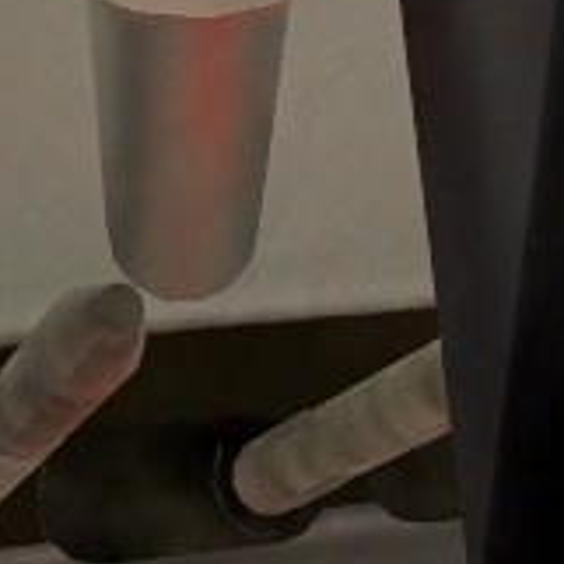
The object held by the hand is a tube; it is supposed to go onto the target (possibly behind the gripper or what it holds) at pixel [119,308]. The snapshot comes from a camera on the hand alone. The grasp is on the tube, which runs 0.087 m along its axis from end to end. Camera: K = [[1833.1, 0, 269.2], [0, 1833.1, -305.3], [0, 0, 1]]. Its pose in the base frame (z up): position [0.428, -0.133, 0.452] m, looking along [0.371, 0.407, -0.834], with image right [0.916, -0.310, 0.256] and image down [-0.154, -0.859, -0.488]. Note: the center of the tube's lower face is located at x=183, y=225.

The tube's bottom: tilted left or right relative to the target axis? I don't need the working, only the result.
Right
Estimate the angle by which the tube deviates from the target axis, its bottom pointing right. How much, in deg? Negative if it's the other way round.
12
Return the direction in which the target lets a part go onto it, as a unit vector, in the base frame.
[0.00, 0.00, -1.00]
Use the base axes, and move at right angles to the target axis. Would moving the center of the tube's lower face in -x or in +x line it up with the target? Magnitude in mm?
5.6 mm -x
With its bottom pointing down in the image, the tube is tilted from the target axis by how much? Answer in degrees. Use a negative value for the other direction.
3
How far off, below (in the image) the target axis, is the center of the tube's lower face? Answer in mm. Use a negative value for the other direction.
-5.6
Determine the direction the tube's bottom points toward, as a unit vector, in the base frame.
[0.18, -0.12, -0.98]
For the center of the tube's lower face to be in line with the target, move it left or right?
Left
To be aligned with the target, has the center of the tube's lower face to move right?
No
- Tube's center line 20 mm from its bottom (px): x=185, y=138
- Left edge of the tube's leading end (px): x=106, y=225
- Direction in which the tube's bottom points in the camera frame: [-0.05, 0.55, 0.83]
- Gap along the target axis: 4.9 mm
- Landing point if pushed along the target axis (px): x=170, y=240
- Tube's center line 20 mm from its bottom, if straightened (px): x=244, y=155
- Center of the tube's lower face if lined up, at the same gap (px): x=131, y=295
